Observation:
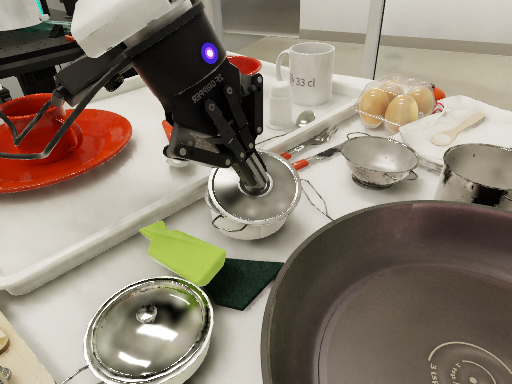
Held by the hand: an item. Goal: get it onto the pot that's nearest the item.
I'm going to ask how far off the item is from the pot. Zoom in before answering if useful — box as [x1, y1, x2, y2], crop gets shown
[150, 90, 360, 300]
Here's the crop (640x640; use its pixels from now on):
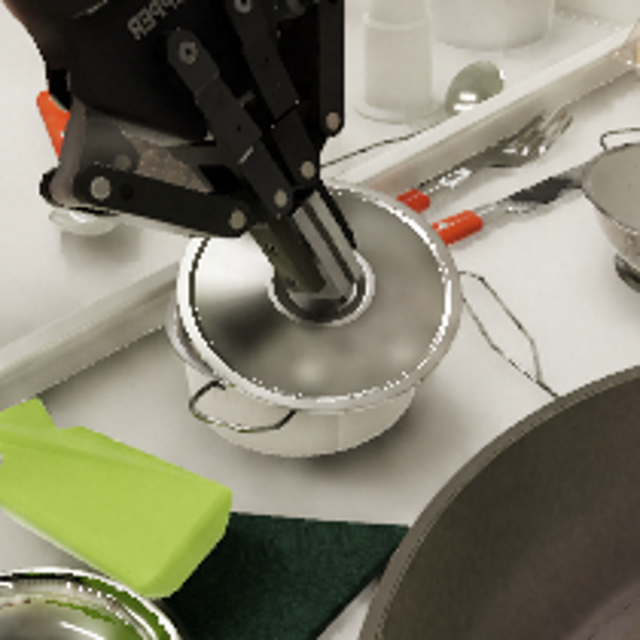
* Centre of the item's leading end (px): [320, 289]
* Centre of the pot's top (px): [299, 307]
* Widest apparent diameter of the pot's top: 270 px
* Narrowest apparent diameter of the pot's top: 156 px
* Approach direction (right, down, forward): [0.04, 0.82, 0.58]
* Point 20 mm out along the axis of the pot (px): [296, 262]
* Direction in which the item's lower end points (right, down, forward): [-0.06, 0.56, 0.82]
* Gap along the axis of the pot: 17.9 mm
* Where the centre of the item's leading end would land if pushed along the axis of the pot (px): [322, 330]
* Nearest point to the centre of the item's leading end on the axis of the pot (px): [296, 267]
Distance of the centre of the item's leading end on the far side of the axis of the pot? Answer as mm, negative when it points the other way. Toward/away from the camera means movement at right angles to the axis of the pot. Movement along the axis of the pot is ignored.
-15.5
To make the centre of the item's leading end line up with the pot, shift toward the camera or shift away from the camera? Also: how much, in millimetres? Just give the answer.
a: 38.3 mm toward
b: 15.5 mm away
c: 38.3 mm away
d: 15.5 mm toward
b
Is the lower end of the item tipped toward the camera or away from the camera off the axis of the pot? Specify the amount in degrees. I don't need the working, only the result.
Away, 21°
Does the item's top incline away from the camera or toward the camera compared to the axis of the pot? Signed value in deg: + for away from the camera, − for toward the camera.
-21
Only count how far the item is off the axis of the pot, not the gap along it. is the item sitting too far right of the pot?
yes
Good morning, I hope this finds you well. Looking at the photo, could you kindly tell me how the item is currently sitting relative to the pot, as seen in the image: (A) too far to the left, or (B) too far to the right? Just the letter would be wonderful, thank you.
B
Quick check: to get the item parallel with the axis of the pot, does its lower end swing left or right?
Right
